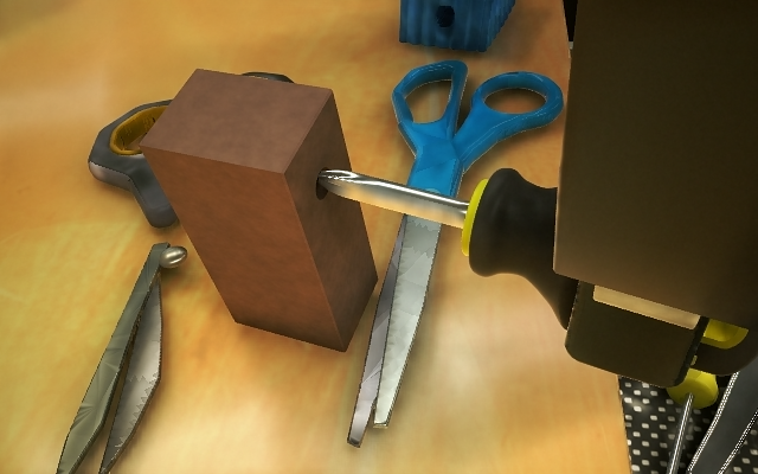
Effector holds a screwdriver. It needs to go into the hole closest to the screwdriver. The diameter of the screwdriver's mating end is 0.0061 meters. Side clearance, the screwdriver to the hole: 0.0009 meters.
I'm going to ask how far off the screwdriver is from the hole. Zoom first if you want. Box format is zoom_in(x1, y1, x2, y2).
zoom_in(240, 120, 420, 300)
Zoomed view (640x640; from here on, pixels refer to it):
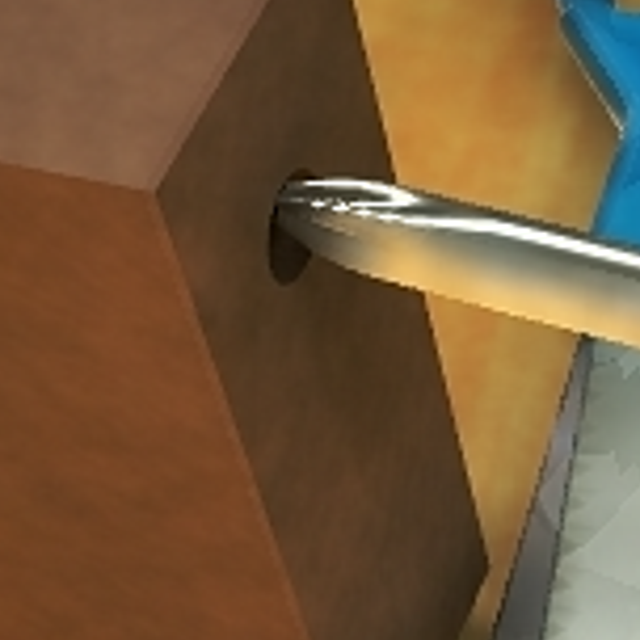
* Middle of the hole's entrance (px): (294, 227)
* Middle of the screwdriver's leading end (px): (283, 203)
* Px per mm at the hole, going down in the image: 15.1
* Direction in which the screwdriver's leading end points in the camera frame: [-0.92, -0.26, 0.30]
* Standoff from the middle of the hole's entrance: 0.9 mm
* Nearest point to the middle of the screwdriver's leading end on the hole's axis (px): (307, 229)
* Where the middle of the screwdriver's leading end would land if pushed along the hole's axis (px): (269, 201)

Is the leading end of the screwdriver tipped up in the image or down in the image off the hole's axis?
Up

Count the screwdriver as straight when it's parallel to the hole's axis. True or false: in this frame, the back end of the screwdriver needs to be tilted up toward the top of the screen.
True

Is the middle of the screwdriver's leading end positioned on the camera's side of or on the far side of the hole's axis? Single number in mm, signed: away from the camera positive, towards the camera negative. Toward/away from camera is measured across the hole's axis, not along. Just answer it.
-4.6

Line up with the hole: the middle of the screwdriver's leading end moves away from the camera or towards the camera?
Away
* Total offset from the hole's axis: 4.8 mm
